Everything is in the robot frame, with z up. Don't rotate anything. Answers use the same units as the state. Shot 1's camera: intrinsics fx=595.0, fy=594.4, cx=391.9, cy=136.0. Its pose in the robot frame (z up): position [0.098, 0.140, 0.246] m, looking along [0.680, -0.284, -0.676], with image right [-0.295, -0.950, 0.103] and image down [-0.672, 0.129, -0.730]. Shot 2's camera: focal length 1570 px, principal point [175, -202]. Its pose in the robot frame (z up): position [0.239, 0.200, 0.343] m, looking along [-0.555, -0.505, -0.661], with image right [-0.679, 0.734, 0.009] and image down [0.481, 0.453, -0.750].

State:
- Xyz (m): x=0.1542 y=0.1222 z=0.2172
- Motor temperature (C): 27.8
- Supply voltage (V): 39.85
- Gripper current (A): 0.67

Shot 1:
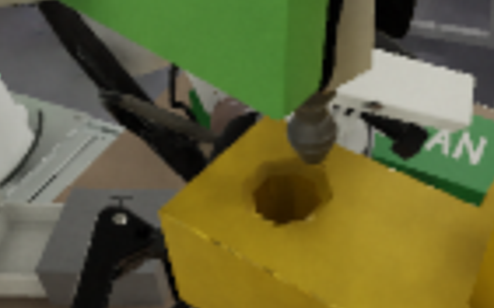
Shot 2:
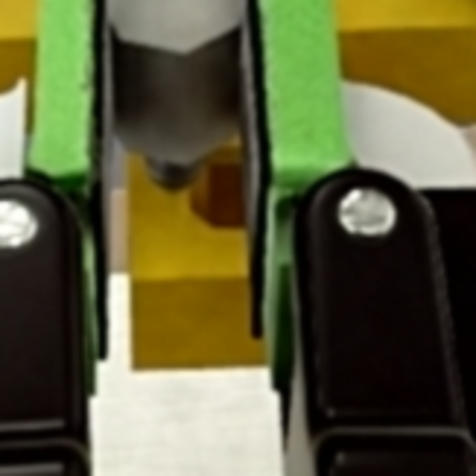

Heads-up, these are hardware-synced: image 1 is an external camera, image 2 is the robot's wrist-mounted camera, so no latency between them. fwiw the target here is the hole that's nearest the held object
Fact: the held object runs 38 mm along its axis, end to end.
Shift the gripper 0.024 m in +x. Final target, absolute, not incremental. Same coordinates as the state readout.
x=0.1782 y=0.1222 z=0.2172
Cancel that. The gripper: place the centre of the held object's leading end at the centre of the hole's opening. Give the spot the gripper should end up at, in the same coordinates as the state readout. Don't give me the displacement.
x=0.1498 y=0.1268 z=0.2158
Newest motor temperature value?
27.8 C
